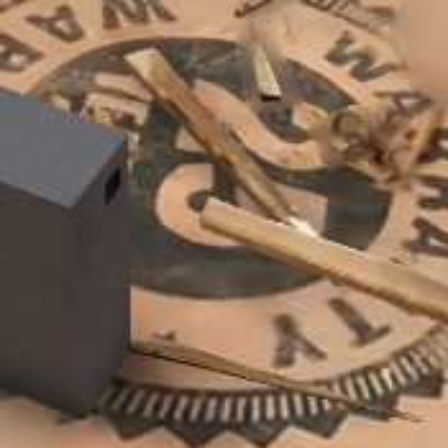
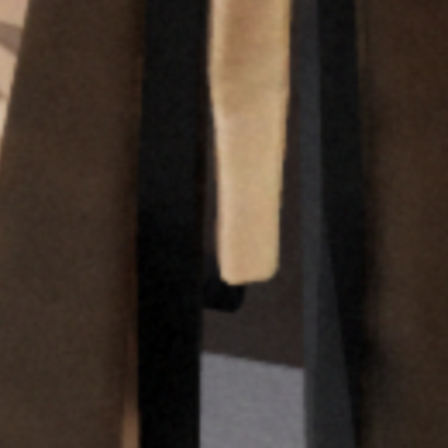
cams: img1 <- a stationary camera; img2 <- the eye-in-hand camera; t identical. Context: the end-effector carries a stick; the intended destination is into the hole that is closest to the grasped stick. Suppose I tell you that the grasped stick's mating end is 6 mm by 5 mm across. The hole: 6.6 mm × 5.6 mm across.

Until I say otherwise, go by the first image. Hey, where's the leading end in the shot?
(205, 212)

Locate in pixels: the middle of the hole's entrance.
(113, 185)

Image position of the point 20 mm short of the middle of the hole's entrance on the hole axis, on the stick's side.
(211, 222)

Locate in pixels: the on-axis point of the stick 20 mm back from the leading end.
(309, 252)

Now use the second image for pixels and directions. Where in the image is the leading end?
(246, 258)

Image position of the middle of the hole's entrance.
(211, 282)

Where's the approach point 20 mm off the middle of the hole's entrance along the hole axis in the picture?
(207, 185)

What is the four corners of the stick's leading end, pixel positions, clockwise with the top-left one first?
(215, 239), (270, 231), (278, 277), (222, 285)

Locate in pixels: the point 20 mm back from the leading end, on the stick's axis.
(247, 154)

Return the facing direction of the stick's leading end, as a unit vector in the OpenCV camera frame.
[-0.03, 0.46, 0.89]

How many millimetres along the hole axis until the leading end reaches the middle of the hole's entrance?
20.7 mm

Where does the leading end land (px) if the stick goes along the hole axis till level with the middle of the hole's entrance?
(248, 354)

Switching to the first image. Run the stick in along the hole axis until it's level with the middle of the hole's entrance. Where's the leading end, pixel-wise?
(100, 173)

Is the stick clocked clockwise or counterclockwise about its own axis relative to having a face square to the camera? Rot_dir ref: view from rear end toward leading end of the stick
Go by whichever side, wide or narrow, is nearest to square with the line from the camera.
clockwise

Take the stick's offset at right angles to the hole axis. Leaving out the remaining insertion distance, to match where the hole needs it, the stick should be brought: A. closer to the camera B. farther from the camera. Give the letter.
B

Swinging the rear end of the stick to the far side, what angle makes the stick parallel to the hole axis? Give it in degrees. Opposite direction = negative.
+1

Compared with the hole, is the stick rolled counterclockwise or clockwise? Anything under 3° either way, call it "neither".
counterclockwise
